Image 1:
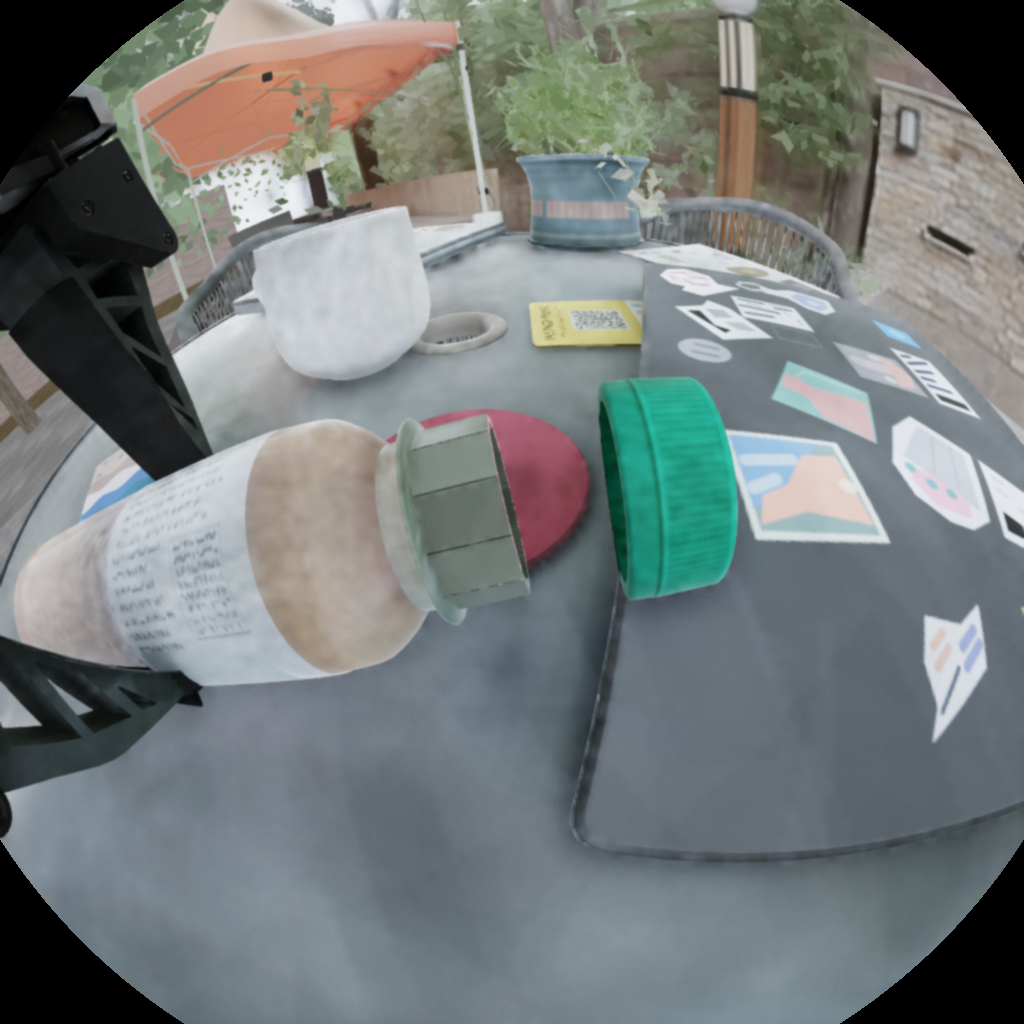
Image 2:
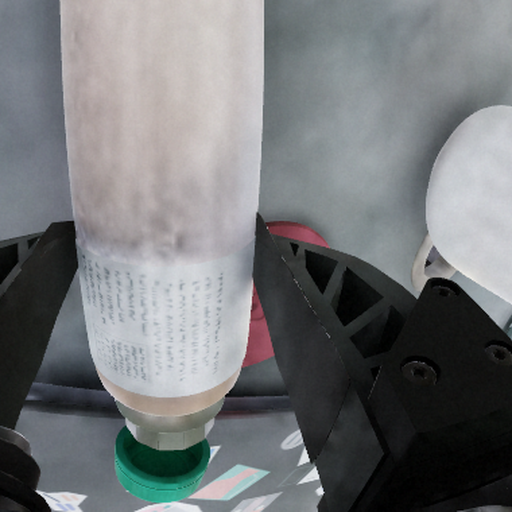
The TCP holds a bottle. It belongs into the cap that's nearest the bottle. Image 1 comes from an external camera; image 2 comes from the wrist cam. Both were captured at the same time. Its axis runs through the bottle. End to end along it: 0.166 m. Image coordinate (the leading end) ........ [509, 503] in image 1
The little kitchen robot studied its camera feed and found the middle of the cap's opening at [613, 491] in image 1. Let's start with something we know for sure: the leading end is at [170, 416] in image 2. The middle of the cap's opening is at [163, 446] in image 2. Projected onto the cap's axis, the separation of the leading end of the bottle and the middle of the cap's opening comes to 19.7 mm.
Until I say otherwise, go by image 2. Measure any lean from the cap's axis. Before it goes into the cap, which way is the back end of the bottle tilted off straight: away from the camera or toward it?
The back end is tilted 5° toward the camera.

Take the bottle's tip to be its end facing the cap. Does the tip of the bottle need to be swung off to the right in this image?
No.

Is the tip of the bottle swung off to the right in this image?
Yes.
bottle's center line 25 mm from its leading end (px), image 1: [387, 532]
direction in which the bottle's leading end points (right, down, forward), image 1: [0.97, -0.23, -0.05]
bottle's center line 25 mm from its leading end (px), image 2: [168, 373]
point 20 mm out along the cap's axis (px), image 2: [169, 416]
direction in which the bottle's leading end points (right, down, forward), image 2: [0.01, 0.95, 0.31]
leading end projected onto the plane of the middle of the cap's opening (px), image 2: [164, 447]
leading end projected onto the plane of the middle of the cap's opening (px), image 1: [613, 489]
